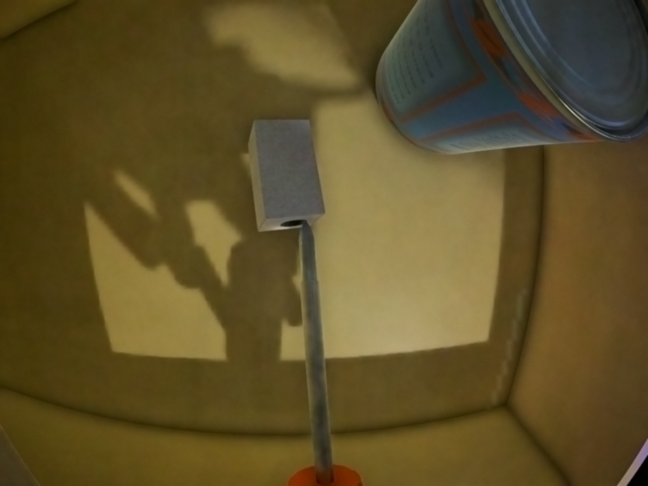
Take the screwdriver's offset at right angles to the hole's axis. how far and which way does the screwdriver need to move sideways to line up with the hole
4.2 mm left
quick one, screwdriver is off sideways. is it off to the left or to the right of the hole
to the right
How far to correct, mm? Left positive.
4.2 mm
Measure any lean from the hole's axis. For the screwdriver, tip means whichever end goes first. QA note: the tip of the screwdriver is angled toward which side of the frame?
Right
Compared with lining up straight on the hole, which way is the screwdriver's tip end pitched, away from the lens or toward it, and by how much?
Away from the lens, 2°
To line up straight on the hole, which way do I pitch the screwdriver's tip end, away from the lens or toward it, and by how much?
Toward the lens, 2°
